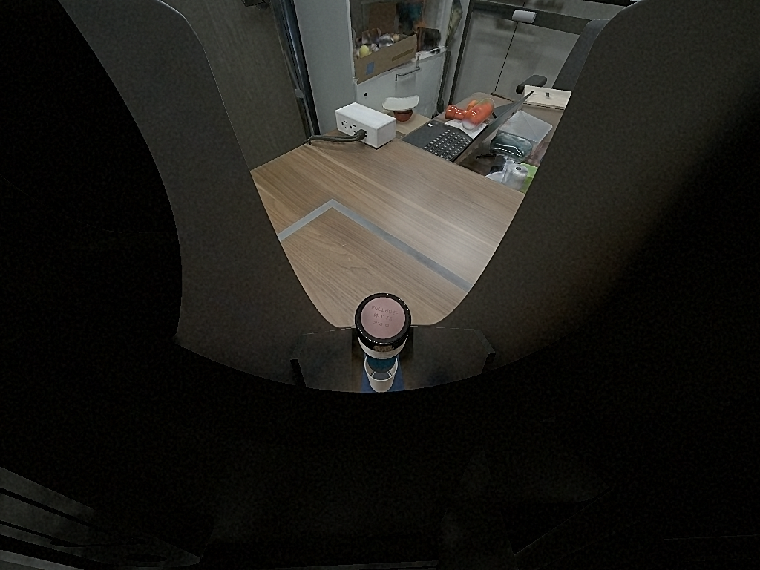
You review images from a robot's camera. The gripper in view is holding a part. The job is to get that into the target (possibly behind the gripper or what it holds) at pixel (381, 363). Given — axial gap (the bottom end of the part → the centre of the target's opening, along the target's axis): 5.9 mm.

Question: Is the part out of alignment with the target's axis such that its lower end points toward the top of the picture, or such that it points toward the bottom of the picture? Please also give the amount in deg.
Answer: 2 degrees up
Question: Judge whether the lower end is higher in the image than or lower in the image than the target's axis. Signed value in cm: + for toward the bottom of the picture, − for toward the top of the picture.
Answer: -0.16
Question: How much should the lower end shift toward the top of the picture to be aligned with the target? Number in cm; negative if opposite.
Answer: -0.16
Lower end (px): [381, 358]
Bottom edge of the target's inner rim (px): [381, 380]
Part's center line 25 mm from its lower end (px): [381, 346]
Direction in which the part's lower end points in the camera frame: [0.00, 0.50, 0.87]
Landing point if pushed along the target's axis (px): [381, 360]
